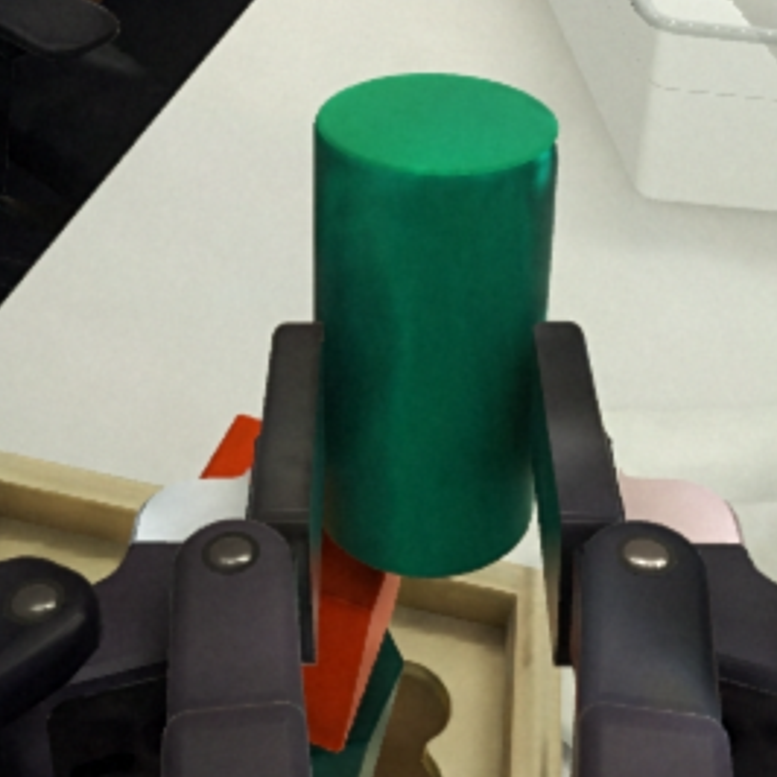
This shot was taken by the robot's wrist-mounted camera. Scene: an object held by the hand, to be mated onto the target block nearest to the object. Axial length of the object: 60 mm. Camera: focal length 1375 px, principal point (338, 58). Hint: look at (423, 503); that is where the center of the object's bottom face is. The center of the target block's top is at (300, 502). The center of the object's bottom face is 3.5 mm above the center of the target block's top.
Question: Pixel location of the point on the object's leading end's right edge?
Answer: (533, 515)
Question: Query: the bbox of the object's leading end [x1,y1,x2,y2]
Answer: [314, 434, 532, 582]
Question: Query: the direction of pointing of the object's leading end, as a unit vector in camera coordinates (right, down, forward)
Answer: [0.00, 0.92, 0.38]
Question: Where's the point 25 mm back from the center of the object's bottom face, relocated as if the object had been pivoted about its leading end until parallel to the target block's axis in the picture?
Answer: (455, 364)
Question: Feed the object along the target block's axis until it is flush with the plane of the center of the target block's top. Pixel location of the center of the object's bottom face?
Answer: (419, 521)
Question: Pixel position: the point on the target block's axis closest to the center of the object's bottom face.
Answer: (303, 483)
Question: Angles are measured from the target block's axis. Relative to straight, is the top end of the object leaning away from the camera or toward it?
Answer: It leans 3 degrees away from the camera.
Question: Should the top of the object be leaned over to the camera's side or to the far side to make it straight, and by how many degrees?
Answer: To the camera's side, 3 degrees.
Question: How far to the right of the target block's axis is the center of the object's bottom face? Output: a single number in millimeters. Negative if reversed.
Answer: 17.0
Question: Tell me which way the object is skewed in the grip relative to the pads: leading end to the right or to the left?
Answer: Left
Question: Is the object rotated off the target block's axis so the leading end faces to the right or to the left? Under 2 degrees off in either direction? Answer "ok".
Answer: Right
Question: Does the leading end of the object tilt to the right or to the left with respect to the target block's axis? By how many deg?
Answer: 9 degrees right
